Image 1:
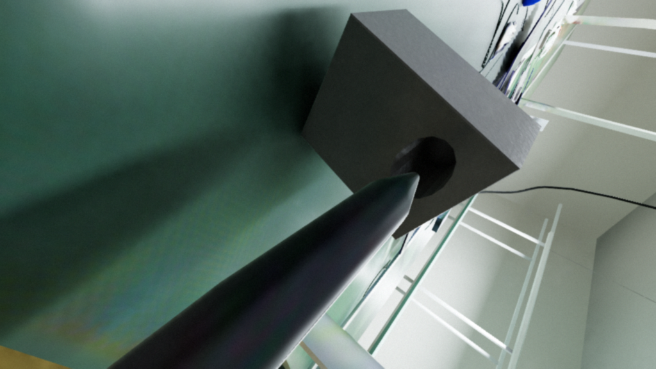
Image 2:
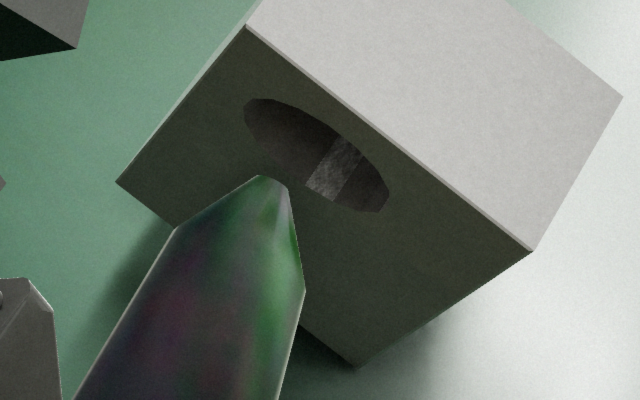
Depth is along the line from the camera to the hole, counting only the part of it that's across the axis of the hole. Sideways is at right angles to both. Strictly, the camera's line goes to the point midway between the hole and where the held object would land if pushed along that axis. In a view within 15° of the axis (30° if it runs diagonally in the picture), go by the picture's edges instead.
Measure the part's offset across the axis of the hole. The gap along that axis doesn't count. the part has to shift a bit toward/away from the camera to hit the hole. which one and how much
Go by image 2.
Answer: away, 0.9 mm

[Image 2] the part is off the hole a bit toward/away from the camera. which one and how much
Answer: toward, 0.9 mm

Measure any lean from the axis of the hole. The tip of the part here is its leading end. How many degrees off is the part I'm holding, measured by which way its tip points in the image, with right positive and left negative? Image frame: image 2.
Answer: -11°

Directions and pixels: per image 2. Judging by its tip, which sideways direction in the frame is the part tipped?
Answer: Left

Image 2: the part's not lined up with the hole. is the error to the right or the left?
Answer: to the left

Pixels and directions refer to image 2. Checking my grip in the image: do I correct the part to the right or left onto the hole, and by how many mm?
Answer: Right, 4.5 mm

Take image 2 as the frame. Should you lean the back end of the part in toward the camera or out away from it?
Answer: toward

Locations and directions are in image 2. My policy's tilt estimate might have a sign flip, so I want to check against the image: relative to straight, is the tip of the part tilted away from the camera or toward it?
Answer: The tip is tilted toward the camera.

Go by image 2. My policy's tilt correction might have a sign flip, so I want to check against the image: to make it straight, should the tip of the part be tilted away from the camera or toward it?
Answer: The tip should be tilted away from the camera.
